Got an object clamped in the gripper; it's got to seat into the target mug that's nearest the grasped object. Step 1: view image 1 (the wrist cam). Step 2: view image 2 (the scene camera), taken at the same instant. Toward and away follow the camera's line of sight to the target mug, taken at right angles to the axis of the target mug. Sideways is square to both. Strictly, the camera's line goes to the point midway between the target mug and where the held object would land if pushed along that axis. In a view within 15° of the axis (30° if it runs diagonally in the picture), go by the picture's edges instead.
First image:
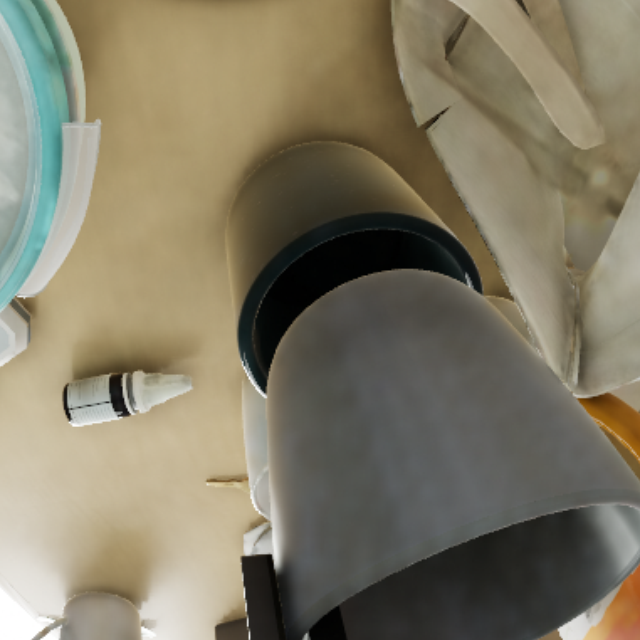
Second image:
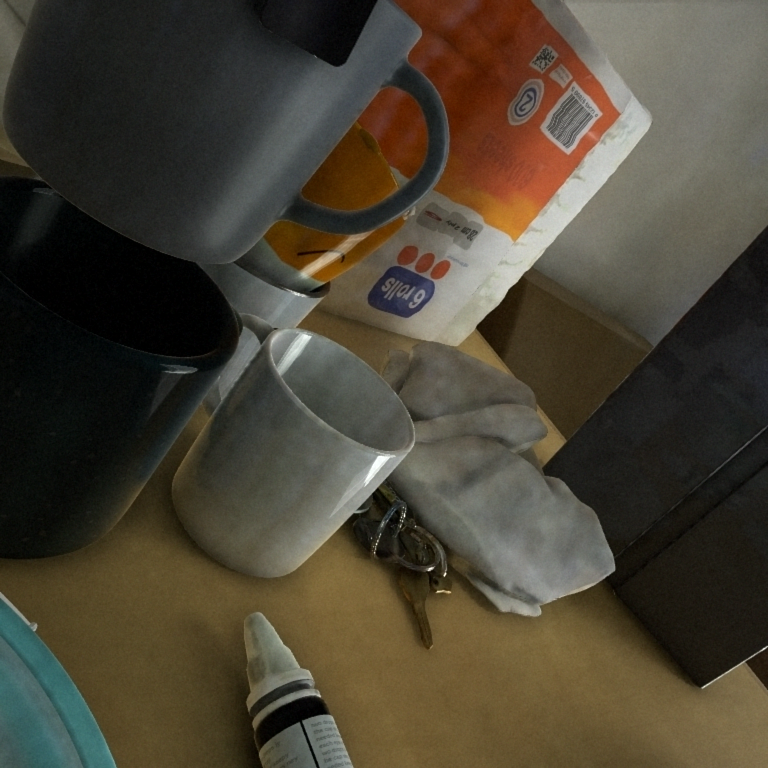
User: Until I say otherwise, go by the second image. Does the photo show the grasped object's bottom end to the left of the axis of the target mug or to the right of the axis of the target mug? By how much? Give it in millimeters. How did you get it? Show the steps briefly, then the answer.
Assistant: Leading end at [134, 184], target mug at [114, 266]
Gap along the axis ≈ 29.5 mm
Pushed straight in, it lands at [91, 260]
Its miss has a component of 22.2 px to the left
Scale that way ≈ 3.41 px/mm
Offset = 22.2 / 3.41 = 6.5 mm
So: Left, 6.5 mm
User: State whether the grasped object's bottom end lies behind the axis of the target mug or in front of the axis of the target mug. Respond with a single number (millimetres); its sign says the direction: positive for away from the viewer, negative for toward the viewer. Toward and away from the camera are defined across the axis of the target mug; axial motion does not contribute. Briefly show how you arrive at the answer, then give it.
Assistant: The second image: leading end at [134, 184], target mug at [114, 266]
The first image: leading end at [387, 371], target mug at [367, 334]
Let g be the gap along the axis, d the offset away from the second image's camera, and s the offset to the right in the second image
s ≈ -6.5 mm
In the second image it looks 24.6 mm out along the axis: 0.9 g + 0.44 d + 0.01 s = 24.6
In the first image it looks 1.1 mm across the axis (right is positive): 0.74 d - 0.67 s = 1.1
Solving: g = 29.6 mm, d = -4.4 mm
So: -4.4
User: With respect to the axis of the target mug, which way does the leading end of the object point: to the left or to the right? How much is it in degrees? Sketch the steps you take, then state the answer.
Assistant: Leading end at [134, 184]
50 mm back along its center line: [219, 34]
If it were straight, that would be at [218, 33]
The difference has a component of 0.7 px to the right
At about 4.06 px/mm, that's 0.7 / 4.06 = 0.2 mm
Its tail end leans asin(0.2 / 50) = 0° that way
So: 0°
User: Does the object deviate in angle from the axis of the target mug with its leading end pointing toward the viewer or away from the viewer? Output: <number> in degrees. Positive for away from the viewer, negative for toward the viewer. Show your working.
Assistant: If it were straight, the object would be seen about 70° from end-on
It's seen about 69° from end-on
Its tail end leans 70 - 69 = 1° toward the viewer, so its leading end points away from the viewer
So: 1
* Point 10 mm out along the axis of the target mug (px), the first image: [375, 351]
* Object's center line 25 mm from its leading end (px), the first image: [411, 428]
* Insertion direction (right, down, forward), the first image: [-0.19, -0.65, 0.74]
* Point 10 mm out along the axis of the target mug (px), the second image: [128, 241]
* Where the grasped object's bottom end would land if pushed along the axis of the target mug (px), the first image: [363, 318]
